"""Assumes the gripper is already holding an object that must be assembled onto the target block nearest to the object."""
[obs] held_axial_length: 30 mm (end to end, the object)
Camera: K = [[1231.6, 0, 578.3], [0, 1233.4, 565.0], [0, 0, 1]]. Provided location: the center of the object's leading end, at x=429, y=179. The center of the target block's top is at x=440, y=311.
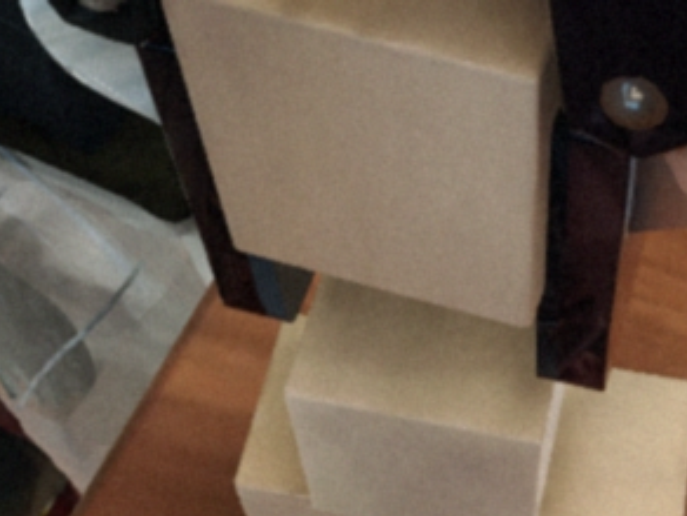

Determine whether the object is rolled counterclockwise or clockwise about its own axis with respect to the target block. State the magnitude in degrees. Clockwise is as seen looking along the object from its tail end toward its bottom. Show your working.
Across its bottom, its midline runs from x=288, y=142 to x=572, y=217
Matched to the target block, that would run from x=283, y=154 to x=576, y=205
So it's rolled about 6° clockwise
Answer: 6 deg clockwise
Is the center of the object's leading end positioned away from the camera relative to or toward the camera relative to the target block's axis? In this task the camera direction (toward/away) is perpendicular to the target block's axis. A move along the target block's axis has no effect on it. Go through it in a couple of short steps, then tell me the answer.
Bottom at x=429, y=179, target block at x=440, y=311
Gap along the axis ≈ 23.4 mm
Pushed straight on, it lands at x=435, y=321
Its miss has a component of 10.5 px toward the camera
Scale that way ≈ 7.23 px/mm
Offset = 10.5 / 7.23 = 1.5 mm
Answer: Toward
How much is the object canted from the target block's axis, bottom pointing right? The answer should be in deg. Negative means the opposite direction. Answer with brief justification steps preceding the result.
Bottom at x=429, y=179
10 mm back along its center line: x=423, y=101
If it were straight, that would be at x=426, y=102
The difference has a component of 2.4 px left
At about 11.17 px/mm, that's 2.4 / 11.17 = 0.2 mm
Its tail end leans asin(0.2 / 10) = 1° that way, so its bottom points right
Answer: +1
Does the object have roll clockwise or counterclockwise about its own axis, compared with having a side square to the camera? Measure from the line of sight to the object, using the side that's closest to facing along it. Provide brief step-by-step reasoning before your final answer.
Across its bottom, its midline runs from x=288, y=142 to x=572, y=217
Square to the camera, that would run from x=277, y=186 to x=577, y=173
So it's rolled about 22° clockwise
Answer: Clockwise
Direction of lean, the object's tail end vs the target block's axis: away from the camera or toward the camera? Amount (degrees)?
1 deg away
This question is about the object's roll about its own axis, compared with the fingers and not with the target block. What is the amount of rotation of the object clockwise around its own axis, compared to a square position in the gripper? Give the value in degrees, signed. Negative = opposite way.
+3
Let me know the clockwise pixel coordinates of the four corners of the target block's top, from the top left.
x=346, y=188, x=588, y=235, x=543, y=444, x=279, y=393
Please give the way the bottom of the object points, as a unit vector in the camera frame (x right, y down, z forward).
[-0.06, 0.43, 0.90]
